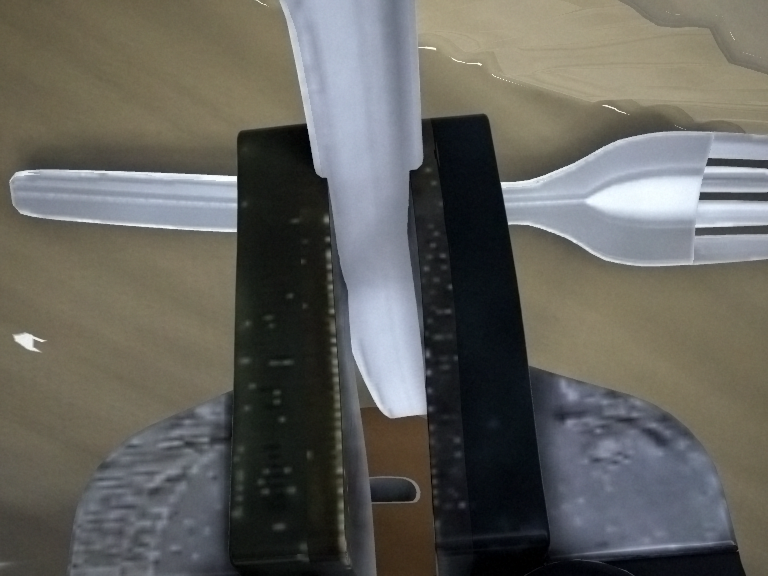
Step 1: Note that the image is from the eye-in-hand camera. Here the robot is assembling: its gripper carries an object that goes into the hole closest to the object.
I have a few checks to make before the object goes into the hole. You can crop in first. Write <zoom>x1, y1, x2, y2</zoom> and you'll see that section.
<zoom>210, 210, 560, 560</zoom>
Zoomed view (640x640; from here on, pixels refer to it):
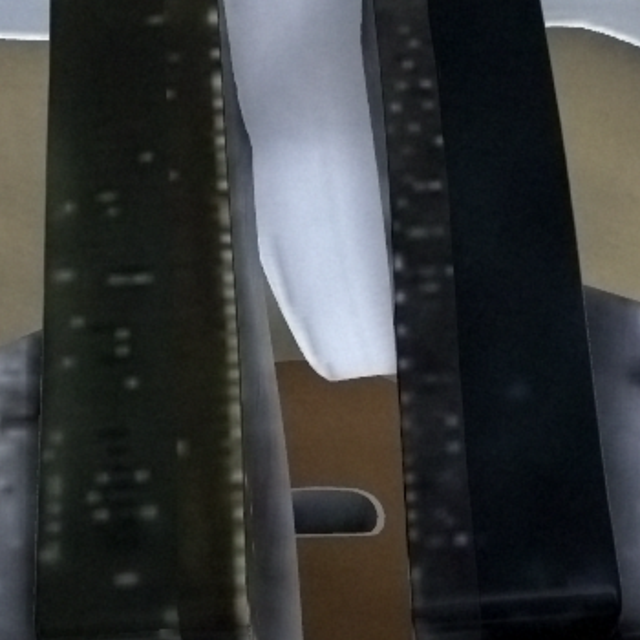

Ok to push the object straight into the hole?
No. Tilt the object's tail end 8.3 degrees right and 19.8 degrees away from the camera, pivoting on its leading end. Move the object 1.7 mm left and 2.9 mm toward the camera. Then slide it straight in.
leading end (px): (367, 369)
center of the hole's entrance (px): (315, 511)
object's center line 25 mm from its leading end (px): (341, 263)
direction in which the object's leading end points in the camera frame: [0.10, 0.43, 0.90]
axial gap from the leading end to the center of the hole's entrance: 19.6 mm
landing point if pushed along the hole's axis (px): (339, 489)
